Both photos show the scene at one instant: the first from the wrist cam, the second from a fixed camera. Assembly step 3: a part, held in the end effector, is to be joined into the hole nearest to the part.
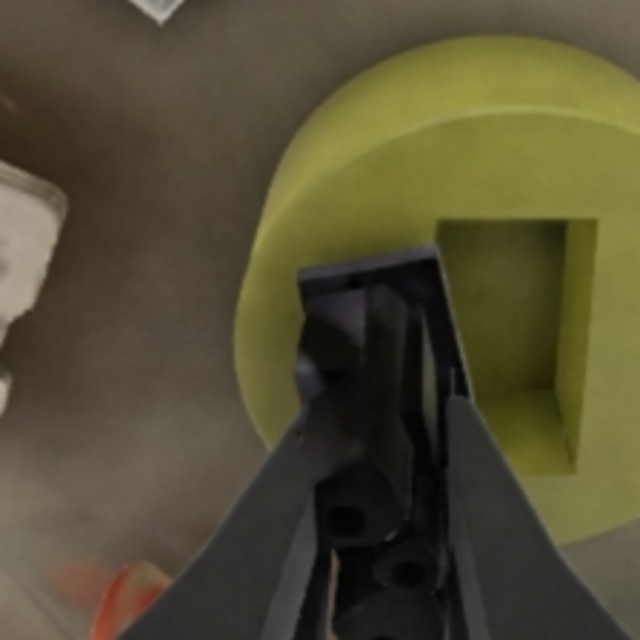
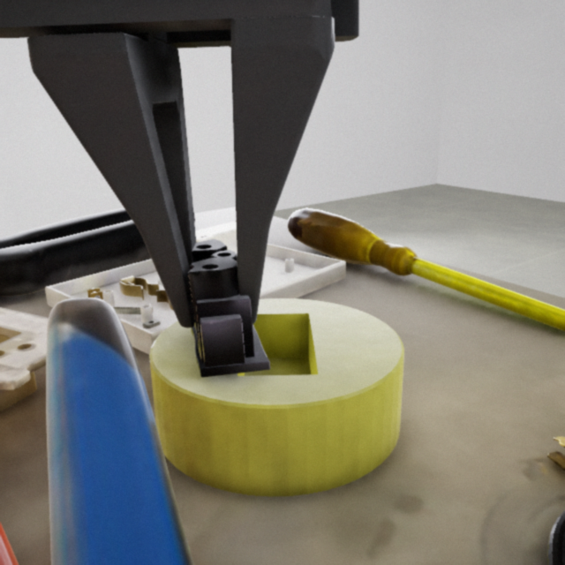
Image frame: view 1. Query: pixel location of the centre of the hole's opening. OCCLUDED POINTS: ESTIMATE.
(508, 355)

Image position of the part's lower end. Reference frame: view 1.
(398, 377)

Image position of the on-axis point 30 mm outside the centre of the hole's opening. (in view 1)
(549, 568)

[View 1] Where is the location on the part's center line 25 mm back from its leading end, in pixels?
(400, 554)

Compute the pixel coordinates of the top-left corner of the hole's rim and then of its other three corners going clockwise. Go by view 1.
(431, 218), (600, 217), (575, 475), (426, 477)

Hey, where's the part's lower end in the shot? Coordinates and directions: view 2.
(225, 341)

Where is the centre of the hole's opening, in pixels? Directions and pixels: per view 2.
(276, 341)

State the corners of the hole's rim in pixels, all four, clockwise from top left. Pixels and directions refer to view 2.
(244, 314), (309, 313), (318, 374), (235, 376)

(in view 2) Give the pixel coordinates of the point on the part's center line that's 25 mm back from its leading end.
(221, 260)

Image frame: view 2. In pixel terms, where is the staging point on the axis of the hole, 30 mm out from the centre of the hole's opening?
(274, 243)

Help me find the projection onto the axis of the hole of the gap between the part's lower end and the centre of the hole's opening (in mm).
1.1 mm

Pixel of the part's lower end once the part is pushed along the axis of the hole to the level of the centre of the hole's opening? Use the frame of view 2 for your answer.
(225, 345)

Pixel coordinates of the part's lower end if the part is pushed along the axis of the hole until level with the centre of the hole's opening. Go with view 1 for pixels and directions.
(398, 371)

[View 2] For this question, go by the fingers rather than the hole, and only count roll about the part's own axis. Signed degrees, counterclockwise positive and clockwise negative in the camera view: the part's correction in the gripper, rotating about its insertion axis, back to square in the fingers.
-12°

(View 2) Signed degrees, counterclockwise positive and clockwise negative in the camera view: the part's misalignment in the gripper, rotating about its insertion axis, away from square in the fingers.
12°

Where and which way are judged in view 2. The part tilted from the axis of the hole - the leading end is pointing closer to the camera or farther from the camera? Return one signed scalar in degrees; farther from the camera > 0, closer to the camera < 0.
1

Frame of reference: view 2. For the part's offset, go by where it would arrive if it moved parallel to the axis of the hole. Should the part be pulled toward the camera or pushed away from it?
pushed

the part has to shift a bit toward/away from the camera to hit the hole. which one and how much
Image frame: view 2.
away, 1.6 mm

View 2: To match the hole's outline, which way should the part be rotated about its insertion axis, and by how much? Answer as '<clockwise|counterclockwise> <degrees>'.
clockwise 12

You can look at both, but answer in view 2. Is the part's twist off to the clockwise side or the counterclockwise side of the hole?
counterclockwise
